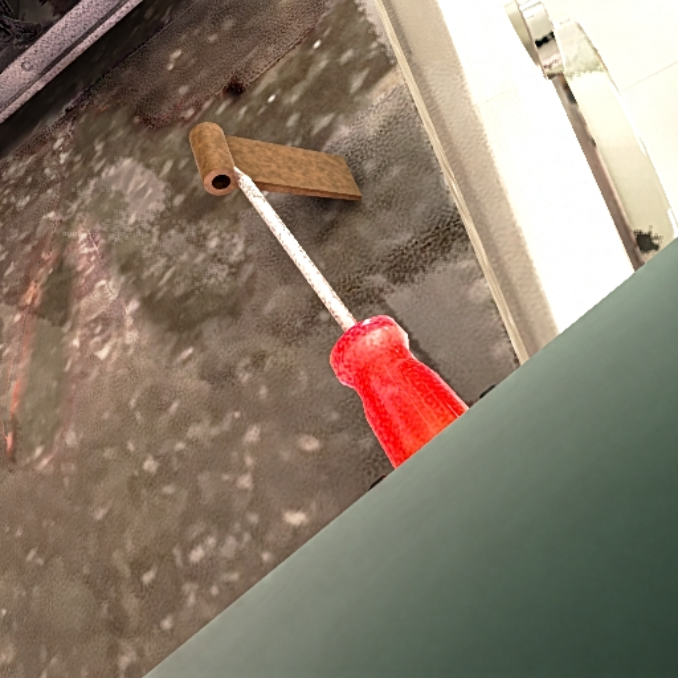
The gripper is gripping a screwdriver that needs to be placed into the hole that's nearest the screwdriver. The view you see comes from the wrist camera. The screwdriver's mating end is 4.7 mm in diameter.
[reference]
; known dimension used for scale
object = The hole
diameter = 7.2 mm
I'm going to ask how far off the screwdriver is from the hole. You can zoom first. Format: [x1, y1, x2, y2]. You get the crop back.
[170, 120, 310, 260]
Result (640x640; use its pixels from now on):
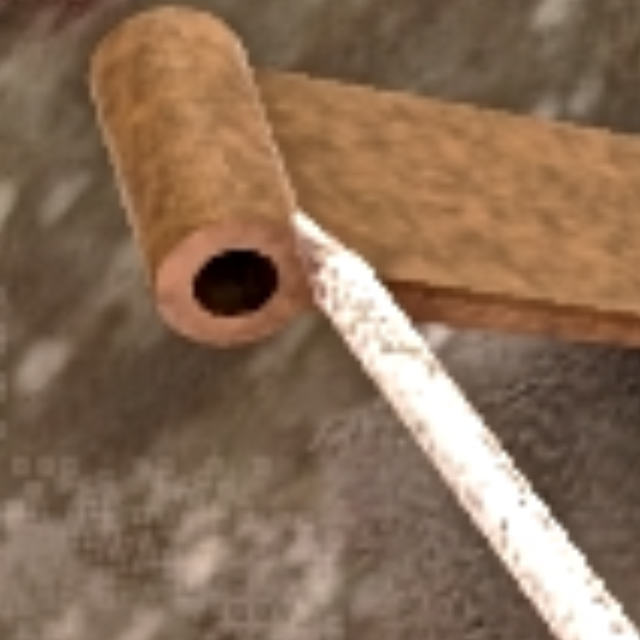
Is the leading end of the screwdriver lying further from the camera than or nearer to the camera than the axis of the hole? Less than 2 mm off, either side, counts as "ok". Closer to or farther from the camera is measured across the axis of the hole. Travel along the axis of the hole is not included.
Nearer
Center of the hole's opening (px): (235,283)
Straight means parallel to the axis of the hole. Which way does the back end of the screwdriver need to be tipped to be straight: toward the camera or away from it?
The back end needs to be tipped away from the camera.
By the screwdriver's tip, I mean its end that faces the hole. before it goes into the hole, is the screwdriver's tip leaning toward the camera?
no
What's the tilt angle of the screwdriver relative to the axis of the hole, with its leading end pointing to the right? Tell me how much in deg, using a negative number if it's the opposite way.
-12
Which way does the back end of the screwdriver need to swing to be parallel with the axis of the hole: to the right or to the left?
Left
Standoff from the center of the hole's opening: 1.4 mm
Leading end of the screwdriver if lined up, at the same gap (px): (239,294)
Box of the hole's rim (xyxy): [191, 248, 279, 317]
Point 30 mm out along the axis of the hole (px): (321,550)
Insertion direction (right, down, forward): [-0.32, -0.81, 0.49]
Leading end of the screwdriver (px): (296,220)
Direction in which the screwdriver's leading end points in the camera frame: [-0.50, -0.71, 0.51]
